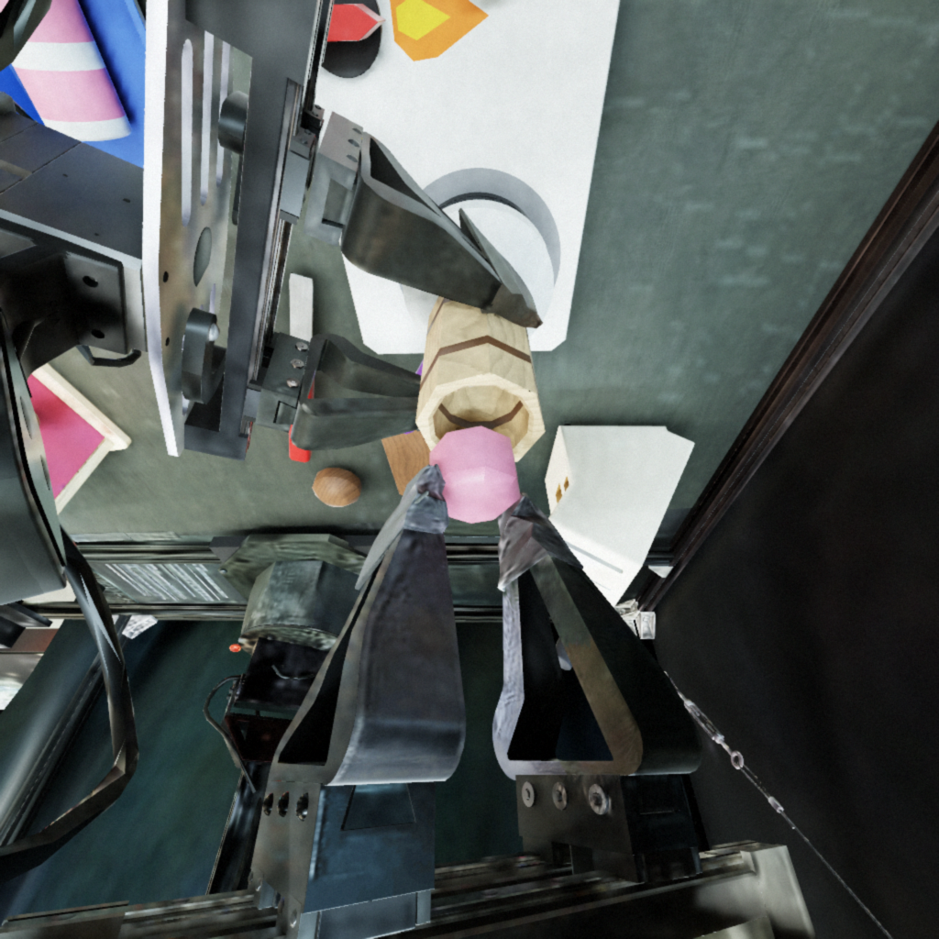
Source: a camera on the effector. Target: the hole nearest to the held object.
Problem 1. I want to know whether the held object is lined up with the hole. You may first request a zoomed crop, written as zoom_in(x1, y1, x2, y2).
zoom_in(390, 320, 600, 530)
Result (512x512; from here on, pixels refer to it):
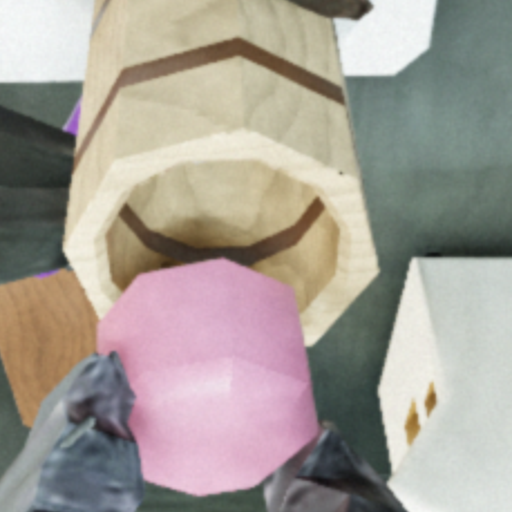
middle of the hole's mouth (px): (224, 260)
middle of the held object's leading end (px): (200, 307)
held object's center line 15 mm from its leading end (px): (207, 392)
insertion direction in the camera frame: [0.01, -0.75, 0.67]
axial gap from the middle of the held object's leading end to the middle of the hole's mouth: 5.9 mm
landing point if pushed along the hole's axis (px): (201, 278)
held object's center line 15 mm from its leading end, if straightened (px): (200, 388)
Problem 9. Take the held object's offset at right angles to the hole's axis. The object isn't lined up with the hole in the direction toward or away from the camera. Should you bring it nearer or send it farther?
Nearer
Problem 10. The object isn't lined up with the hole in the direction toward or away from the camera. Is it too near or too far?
Too far
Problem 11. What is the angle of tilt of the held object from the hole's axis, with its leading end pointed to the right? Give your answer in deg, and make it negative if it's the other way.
-3
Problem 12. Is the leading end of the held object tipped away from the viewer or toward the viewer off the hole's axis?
toward
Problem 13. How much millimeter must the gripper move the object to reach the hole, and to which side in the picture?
3.4 mm to the right
